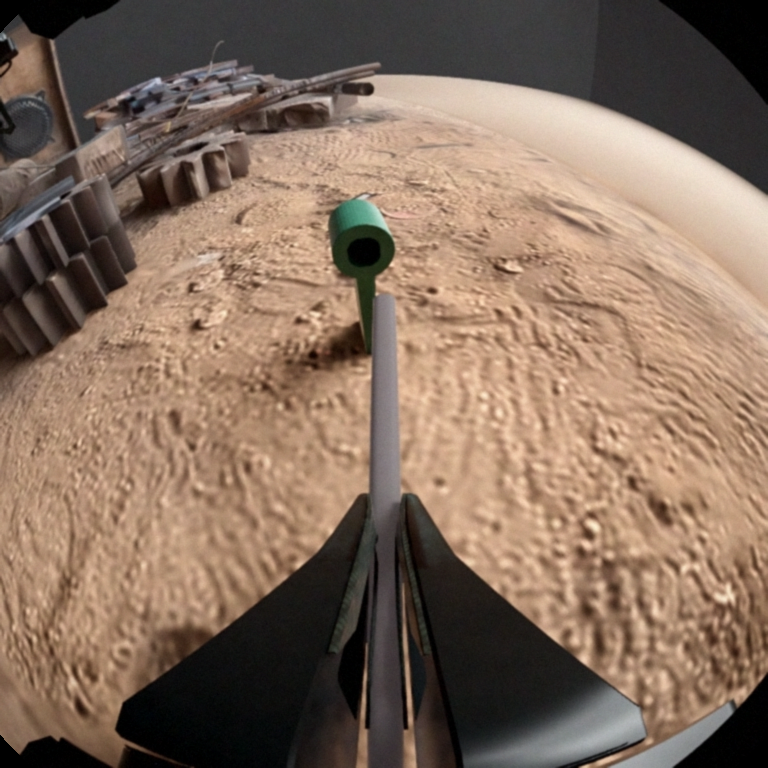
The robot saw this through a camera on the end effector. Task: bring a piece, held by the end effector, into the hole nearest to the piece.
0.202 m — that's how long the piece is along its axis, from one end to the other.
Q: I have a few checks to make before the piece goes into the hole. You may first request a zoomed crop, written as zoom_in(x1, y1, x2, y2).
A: zoom_in(270, 190, 470, 390)
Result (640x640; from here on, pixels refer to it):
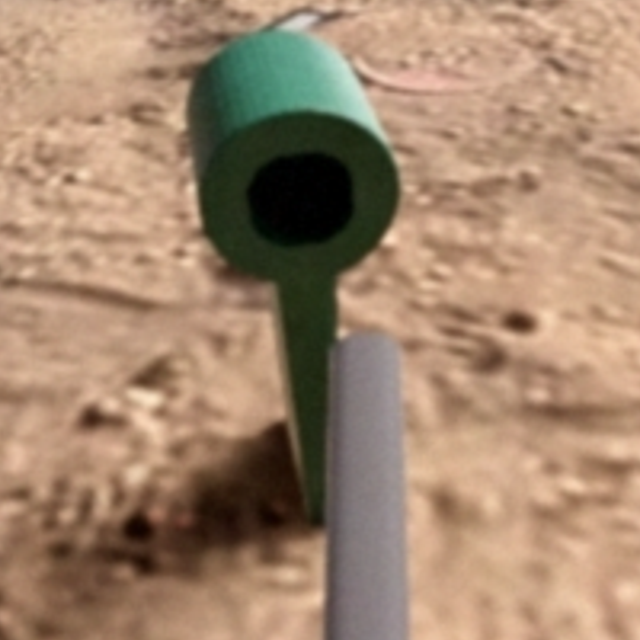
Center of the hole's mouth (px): [301, 200]
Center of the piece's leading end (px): [366, 359]
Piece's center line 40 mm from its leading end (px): [366, 603]
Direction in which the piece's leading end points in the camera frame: [0.00, -0.82, 0.58]
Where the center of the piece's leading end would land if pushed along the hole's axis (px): [335, 264]
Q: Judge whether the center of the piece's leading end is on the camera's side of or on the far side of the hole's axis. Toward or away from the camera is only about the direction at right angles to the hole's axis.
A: Far side
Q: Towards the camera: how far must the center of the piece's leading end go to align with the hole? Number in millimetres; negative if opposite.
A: +12.2
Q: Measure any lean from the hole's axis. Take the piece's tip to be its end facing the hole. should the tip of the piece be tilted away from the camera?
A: yes
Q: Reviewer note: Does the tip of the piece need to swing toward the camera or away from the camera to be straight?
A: The tip needs to swing 2.8° away from the camera.
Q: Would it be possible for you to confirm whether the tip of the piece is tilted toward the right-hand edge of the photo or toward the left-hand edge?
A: It is tilted toward the right-hand edge.
